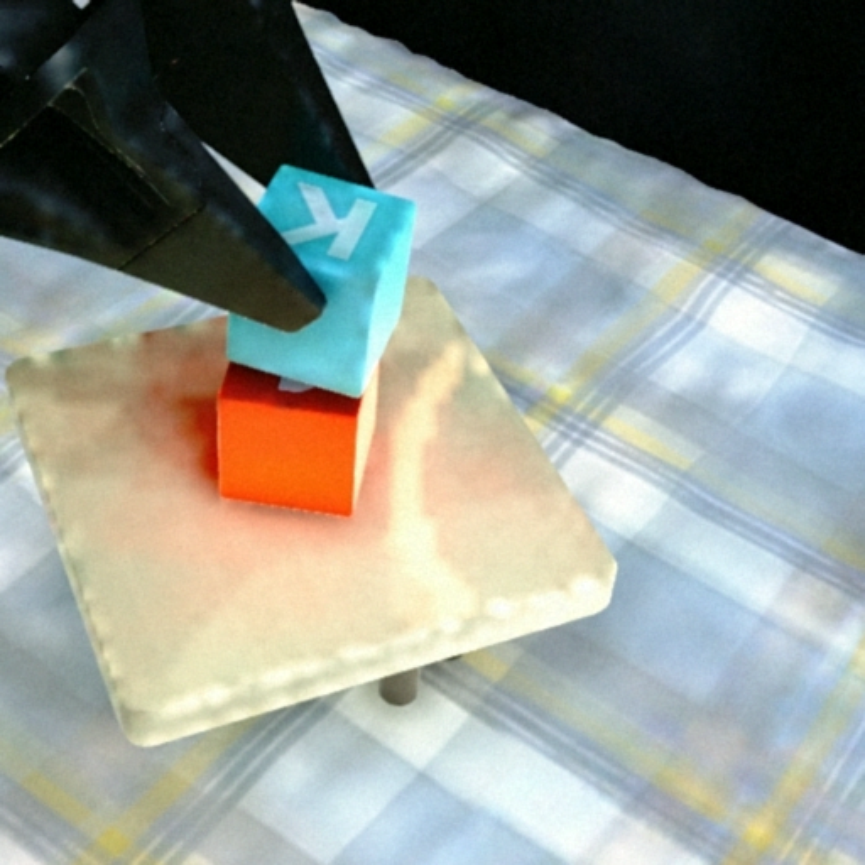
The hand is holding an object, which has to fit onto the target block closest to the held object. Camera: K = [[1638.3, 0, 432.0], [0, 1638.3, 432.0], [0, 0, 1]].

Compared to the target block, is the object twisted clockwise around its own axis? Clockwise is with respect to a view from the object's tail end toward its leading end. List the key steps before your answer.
Across its leading end, its midline runs from (249, 317) to (381, 356)
Matched to the target block, that would run from (246, 323) to (383, 349)
So it's rolled about 8° clockwise
So: Yes

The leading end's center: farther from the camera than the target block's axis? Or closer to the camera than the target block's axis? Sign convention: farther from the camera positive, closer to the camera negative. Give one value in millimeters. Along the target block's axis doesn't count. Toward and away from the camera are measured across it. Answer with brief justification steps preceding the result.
Leading end at (314, 336), target block at (301, 360)
Gap along the axis ≈ 4.0 mm
Pushed straight on, it lands at (314, 351)
Its miss has a component of 9.4 px farther from the camera
Scale that way ≈ 3.17 px/mm
Offset = 9.4 / 3.17 = 3.0 mm
So: 3.0

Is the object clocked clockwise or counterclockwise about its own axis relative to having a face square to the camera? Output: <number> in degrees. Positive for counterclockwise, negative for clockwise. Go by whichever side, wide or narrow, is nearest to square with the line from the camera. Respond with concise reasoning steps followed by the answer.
Across its leading end, its midline runs from (249, 317) to (381, 356)
Square to the camera, that would run from (245, 329) to (384, 344)
So it's rolled about 15° clockwise
So: -15

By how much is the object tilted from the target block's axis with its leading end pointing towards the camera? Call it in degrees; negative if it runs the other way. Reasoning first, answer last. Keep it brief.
Leading end at (314, 336)
30 mm back along its center line: (326, 223)
If it were straight, that would be at (318, 221)
The difference has a component of 1.1 px closer to the camera
At about 3.1 px/mm, that's 1.1 / 3.1 = 0.4 mm
Its tail end leans asin(0.4 / 30) = 1° that way, so its leading end points farther from the camera
So: -1

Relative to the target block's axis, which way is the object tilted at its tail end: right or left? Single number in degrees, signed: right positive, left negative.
3

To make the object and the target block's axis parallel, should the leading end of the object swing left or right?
Right

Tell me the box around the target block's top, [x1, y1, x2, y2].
[215, 305, 381, 418]

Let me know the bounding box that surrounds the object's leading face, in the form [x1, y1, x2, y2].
[224, 277, 401, 400]

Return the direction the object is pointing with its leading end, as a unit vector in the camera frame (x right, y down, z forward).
[-0.13, 0.70, 0.70]

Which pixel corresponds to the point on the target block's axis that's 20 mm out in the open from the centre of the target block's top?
(302, 285)

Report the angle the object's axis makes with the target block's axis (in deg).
3°
